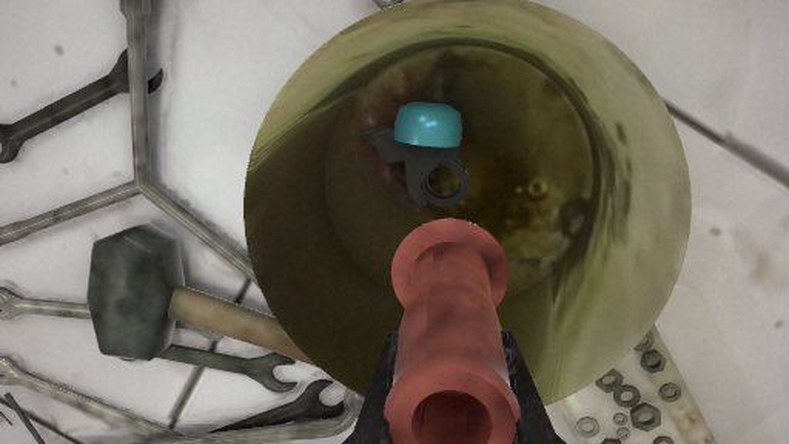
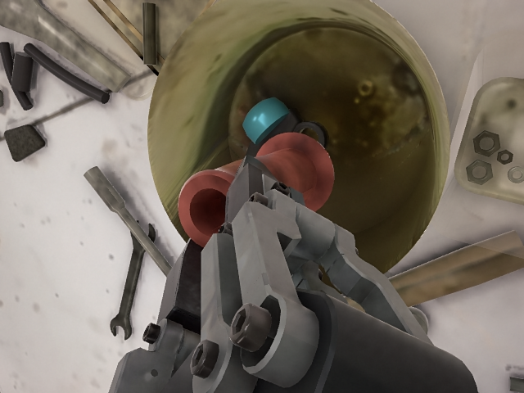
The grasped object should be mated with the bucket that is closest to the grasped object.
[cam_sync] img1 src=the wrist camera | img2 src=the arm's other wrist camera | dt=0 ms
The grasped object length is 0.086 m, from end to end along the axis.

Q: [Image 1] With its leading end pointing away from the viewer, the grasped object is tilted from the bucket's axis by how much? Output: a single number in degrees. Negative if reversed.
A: 1
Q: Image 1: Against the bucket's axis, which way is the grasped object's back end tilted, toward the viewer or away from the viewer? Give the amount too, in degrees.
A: 1° toward
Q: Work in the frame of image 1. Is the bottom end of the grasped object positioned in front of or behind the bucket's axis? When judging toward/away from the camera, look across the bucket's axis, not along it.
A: Behind
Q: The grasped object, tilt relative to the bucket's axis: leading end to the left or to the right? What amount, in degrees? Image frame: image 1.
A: 0°
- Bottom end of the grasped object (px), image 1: x=449, y=272
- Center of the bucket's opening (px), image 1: x=455, y=232
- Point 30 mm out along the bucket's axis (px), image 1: x=456, y=261
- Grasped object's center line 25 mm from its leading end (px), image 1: x=449, y=300
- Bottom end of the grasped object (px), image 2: x=293, y=174
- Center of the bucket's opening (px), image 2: x=278, y=151
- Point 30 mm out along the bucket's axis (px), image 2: x=255, y=158
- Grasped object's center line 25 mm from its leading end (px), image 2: x=276, y=182
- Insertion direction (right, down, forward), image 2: [0.39, -0.21, 0.90]
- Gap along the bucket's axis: 3 mm
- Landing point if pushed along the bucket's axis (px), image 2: x=295, y=173
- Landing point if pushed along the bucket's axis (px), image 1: x=449, y=268
